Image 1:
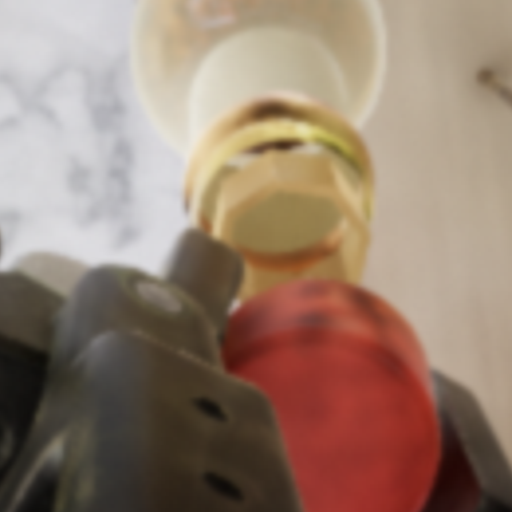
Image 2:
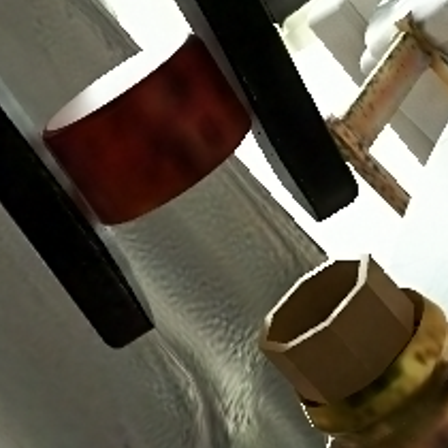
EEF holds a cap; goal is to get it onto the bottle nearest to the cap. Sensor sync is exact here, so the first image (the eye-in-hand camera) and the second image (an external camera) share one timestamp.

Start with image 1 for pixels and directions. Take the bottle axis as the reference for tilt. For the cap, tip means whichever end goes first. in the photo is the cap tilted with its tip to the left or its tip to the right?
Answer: right

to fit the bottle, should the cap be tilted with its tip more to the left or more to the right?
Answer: left

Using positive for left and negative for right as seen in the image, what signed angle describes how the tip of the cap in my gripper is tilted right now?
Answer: -4°

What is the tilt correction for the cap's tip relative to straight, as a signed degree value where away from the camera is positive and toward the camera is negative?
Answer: -7°

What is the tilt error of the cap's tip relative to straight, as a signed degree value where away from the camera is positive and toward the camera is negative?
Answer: +7°

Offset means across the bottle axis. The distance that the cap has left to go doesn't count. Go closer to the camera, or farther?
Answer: Closer.

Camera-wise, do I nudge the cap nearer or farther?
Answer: nearer

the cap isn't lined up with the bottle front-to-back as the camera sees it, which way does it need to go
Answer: forward, toward the camera
